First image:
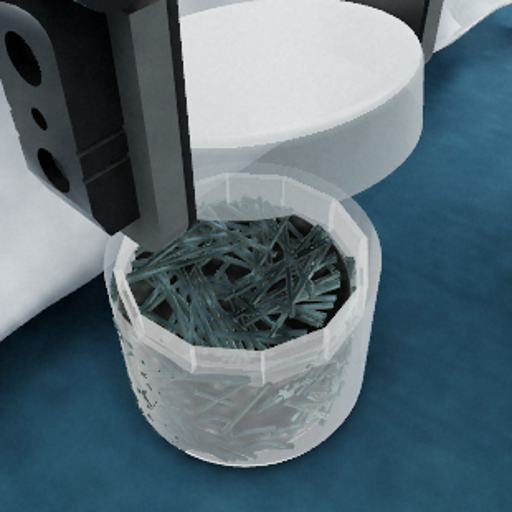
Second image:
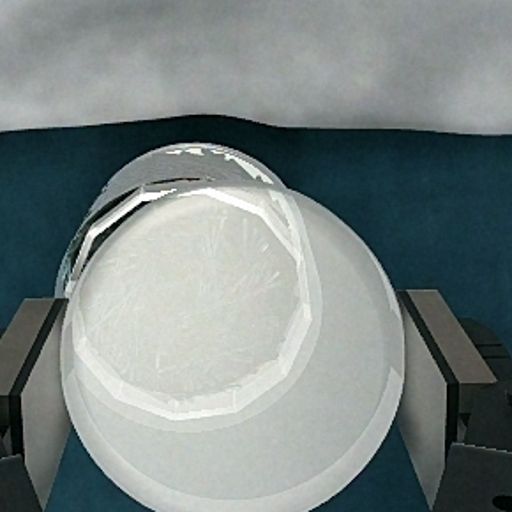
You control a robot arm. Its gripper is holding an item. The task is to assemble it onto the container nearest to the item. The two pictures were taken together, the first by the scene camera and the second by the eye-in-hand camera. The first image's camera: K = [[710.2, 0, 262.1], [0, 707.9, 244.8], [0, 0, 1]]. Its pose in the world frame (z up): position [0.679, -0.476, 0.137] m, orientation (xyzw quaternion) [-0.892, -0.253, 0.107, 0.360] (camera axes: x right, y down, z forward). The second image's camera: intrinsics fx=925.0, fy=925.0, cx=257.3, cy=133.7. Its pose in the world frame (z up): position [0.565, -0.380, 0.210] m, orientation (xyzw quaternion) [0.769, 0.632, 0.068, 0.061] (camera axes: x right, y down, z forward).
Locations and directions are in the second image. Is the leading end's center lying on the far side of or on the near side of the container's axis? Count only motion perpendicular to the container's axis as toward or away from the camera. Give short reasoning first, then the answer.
The second image: leading end at (233, 339), container at (189, 306)
The first image: leading end at (261, 125), container at (242, 253)
Let g be the gap along the axis, d the offset away from the second image's camera, and s the offset to the right in the second image
s ≈ 8.3 mm
In the second image it looks 4.7 mm out along the axis: 0.36 g + 0.93 d - 0.06 s = 4.7
In the first image it looks 21.9 mm out along the axis: 0.69 g - 0.55 d + 0.47 s = 21.9
Solving: g = 23.3 mm, d = -3.4 mm
Answer: near side
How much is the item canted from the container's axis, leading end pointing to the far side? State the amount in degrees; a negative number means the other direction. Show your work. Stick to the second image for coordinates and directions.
If it were straight, the item would be seen about 23° from end-on
It's seen about 13° from end-on
Its rear end leans 23 - 13 = 10° to the near side, so its leading end points to the far side
Answer: +10
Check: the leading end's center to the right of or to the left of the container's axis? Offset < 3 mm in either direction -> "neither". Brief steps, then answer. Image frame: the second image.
Leading end at (233, 339), container at (189, 306)
Gap along the axis ≈ 23.4 mm
Pushed straight on, it lands at (233, 291)
Its miss has a component of 43.1 px right
Scale that way ≈ 5.19 px/mm
Offset = 43.1 / 5.19 = 8.3 mm
Answer: right
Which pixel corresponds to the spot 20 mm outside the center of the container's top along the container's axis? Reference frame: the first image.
(239, 171)
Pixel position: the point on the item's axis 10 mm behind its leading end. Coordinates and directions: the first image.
(253, 71)
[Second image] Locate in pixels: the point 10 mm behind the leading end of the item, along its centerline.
(233, 355)
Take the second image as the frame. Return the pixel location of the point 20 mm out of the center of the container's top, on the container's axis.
(183, 348)
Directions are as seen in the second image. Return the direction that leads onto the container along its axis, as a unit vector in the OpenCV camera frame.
[-0.03, -0.18, 0.98]
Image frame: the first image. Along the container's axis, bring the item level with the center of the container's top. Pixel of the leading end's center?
(262, 223)
